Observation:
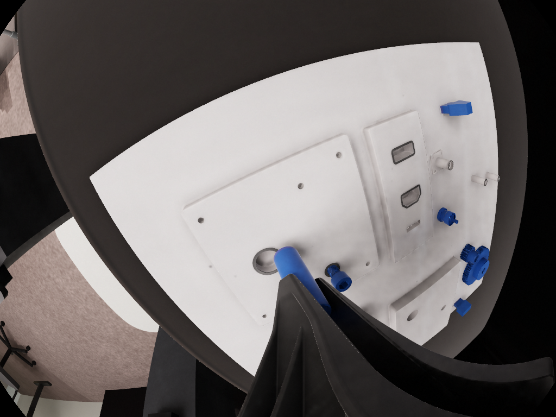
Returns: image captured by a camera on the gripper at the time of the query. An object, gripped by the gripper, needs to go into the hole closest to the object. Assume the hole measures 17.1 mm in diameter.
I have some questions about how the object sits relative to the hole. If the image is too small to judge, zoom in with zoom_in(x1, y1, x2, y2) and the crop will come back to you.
zoom_in(220, 220, 320, 320)
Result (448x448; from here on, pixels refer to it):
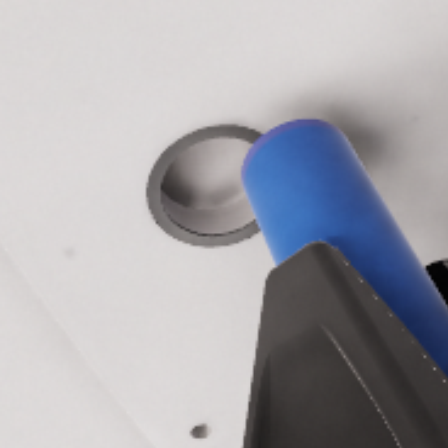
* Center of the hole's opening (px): [219, 188]
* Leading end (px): [295, 164]
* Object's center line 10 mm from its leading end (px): [317, 208]
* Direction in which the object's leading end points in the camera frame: [-0.25, -0.39, 0.88]
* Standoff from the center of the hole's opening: 7.1 mm
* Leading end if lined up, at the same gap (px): [228, 215]
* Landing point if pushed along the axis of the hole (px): [283, 139]

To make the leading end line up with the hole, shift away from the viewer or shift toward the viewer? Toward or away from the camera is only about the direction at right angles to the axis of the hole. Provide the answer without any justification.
Away

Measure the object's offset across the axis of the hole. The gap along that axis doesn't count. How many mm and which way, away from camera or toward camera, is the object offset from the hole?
3.7 mm toward the camera.

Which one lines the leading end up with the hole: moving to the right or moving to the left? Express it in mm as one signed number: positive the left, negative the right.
+11.3

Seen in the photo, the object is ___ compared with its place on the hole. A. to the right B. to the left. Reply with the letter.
A

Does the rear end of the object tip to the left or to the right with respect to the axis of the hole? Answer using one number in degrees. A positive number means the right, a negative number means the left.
+1

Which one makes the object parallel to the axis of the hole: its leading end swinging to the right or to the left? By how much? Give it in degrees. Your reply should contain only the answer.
Right, 1 deg

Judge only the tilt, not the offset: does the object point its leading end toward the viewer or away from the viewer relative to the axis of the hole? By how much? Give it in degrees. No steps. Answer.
Toward, 5 deg
